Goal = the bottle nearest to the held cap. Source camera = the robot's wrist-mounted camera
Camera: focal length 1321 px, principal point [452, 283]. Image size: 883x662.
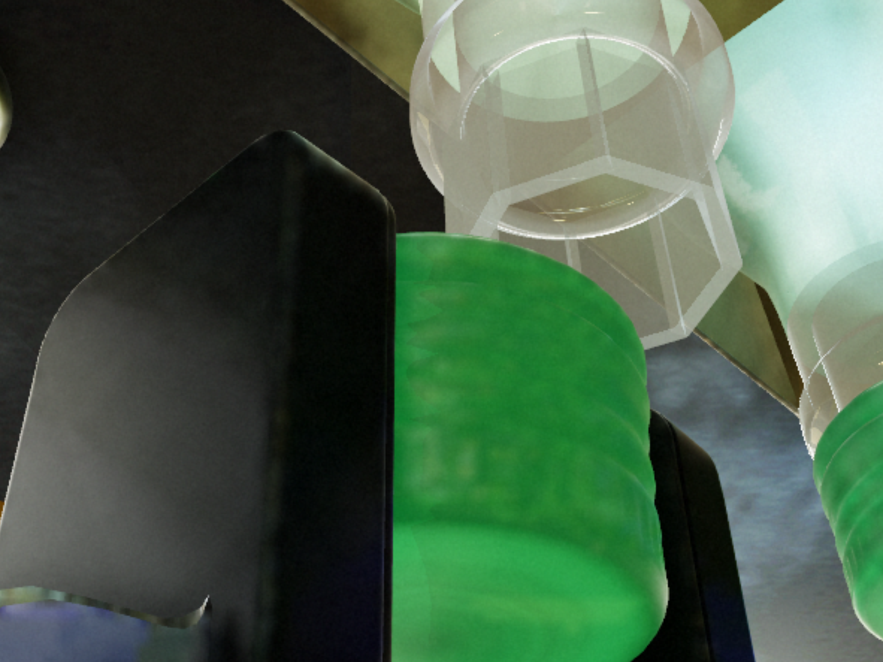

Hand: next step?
Tilt the held cap's rear end 5 degrees towards the camera, pivoting on its leading end. Shift the held cap 11 mm right and 6 mm away from the camera. Then push it straight on.
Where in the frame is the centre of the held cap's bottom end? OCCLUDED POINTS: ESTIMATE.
[429, 354]
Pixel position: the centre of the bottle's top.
[596, 270]
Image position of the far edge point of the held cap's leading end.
[450, 463]
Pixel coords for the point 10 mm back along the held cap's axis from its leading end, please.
[428, 500]
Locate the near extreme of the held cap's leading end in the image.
[402, 214]
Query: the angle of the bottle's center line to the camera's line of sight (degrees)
45
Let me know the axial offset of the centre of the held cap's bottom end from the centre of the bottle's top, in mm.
11
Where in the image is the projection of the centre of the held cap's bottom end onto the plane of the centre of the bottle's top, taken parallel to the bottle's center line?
[425, 226]
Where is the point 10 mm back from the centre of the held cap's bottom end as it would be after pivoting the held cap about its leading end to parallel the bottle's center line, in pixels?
[433, 490]
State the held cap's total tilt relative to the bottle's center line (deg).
6
